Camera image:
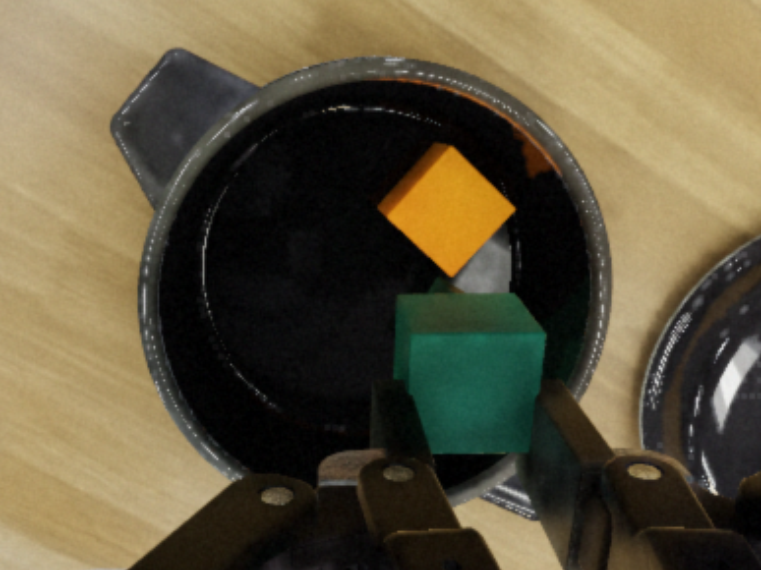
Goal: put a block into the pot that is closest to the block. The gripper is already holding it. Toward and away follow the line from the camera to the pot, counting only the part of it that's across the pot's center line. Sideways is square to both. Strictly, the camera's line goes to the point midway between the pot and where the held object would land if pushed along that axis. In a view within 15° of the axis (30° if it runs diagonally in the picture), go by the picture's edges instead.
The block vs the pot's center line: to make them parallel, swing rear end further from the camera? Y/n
No
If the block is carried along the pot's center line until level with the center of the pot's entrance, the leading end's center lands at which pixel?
[425, 311]
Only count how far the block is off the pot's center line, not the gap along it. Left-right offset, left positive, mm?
-10.7 mm
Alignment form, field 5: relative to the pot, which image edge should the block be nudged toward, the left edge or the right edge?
Left edge
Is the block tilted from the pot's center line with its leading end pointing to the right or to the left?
Right
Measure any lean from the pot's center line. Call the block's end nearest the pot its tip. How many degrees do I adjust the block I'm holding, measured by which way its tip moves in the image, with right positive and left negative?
-4°
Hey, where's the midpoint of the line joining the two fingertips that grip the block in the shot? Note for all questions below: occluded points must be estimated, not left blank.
[463, 422]
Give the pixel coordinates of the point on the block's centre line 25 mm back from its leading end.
[473, 395]
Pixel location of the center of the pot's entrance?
[377, 313]
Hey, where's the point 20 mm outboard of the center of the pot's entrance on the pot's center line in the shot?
[387, 332]
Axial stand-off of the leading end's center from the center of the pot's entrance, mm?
Hard to tell from nearly end-on: probably 22 to 45 mm. A side view would help.
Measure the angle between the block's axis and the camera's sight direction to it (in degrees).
23°
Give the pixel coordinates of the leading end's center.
[452, 348]
